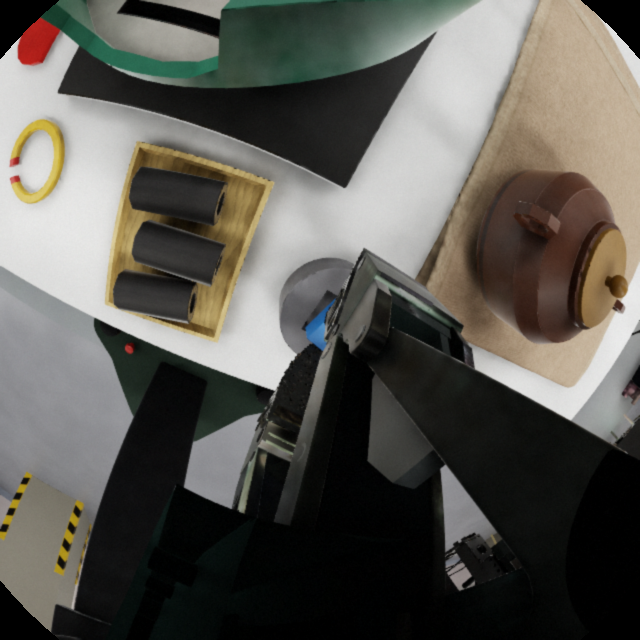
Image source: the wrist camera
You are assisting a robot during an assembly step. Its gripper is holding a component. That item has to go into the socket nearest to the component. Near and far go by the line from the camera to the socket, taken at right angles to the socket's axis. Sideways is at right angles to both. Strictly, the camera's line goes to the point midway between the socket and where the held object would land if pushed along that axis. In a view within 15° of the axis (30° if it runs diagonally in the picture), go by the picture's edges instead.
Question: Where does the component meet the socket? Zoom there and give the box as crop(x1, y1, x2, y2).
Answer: crop(280, 240, 420, 380)
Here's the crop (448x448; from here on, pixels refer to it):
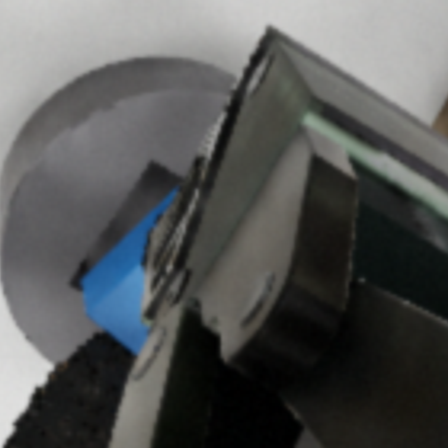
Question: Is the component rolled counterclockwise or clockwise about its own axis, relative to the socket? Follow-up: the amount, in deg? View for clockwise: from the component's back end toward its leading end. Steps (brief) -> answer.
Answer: Across its leading end, its midline runs from x=131, y=321 to x=234, y=225
Matched to the socket, that would run from x=143, y=329 to x=222, y=216
So it's rolled about 12° clockwise
So: 12 degrees clockwise
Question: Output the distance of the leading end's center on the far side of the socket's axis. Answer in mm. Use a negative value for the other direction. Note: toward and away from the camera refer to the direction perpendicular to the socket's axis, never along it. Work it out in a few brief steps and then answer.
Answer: Leading end at x=182, y=274, socket at x=172, y=257
Gap along the axis ≈ 9.1 mm
Pushed straight in, it lands at x=172, y=249
Its miss has a component of 7.6 px closer to the camera
Scale that way ≈ 4.94 px/mm
Offset = 7.6 / 4.94 = 1.5 mm
So: -1.5
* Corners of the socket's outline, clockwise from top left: x=151, y=160, x=275, y=230, x=191, y=343, x=67, y=284
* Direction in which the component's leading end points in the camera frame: [-0.10, -0.43, 0.90]
